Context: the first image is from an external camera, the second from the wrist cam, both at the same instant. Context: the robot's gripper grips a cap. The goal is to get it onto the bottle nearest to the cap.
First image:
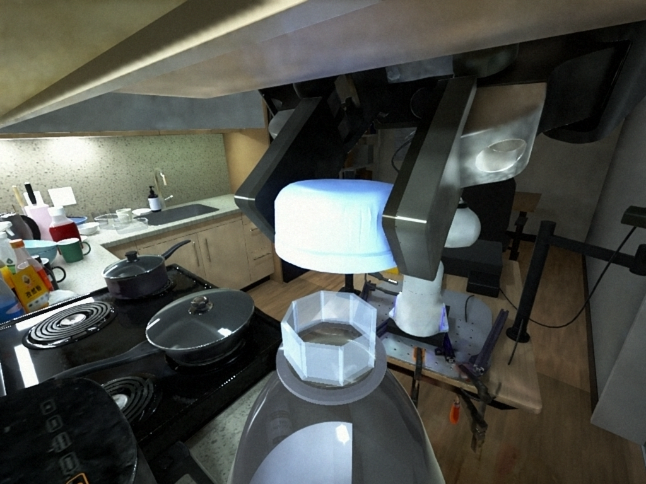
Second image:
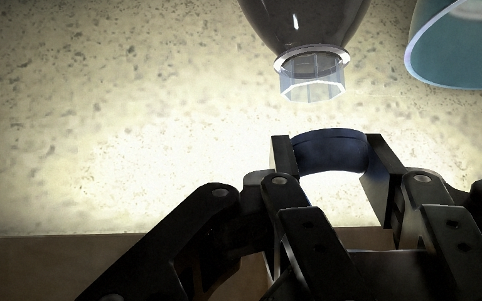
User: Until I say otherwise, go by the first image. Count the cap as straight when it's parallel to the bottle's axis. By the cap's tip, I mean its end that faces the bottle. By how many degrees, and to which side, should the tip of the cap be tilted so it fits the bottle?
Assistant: 3° to the right

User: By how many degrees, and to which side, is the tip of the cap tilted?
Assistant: 3° to the left

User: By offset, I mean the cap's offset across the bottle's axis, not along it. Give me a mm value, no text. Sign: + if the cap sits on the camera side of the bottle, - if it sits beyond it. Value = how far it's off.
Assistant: 1

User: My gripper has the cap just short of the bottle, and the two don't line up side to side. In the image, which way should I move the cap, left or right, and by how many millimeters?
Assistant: Left, 3 mm

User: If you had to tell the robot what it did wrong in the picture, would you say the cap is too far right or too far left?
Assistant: I'd say it's too far right.

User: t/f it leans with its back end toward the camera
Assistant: false
